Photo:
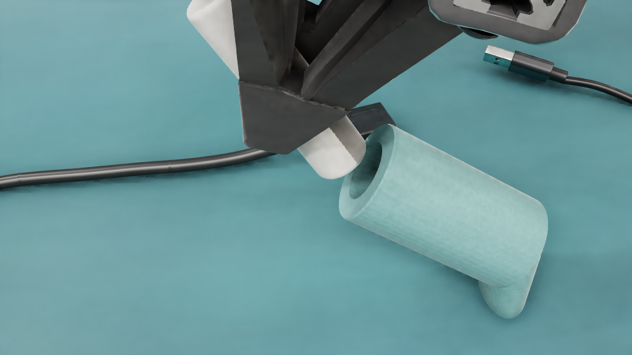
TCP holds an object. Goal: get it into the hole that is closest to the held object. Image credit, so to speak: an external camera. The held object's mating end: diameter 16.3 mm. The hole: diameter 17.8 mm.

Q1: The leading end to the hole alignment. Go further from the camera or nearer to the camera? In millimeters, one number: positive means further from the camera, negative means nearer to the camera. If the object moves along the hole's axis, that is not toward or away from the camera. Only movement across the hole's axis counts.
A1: 0
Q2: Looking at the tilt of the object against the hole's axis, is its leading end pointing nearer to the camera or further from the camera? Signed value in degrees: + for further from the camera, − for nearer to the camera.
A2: 18
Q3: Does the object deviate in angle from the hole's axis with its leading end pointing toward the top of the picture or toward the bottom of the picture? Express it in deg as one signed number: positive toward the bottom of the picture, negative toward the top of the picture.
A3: 22
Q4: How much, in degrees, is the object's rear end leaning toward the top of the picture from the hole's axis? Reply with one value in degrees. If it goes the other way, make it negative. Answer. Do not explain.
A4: 22
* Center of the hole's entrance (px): (365, 170)
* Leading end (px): (343, 160)
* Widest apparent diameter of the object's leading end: 57 px
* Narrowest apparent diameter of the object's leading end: 31 px
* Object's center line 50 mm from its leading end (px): (234, 20)
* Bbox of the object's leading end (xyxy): [320, 139, 368, 181]
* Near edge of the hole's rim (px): (375, 175)
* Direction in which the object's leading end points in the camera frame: [0.54, 0.65, 0.54]
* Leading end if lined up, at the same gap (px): (344, 160)
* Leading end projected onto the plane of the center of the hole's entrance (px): (364, 170)
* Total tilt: 28°
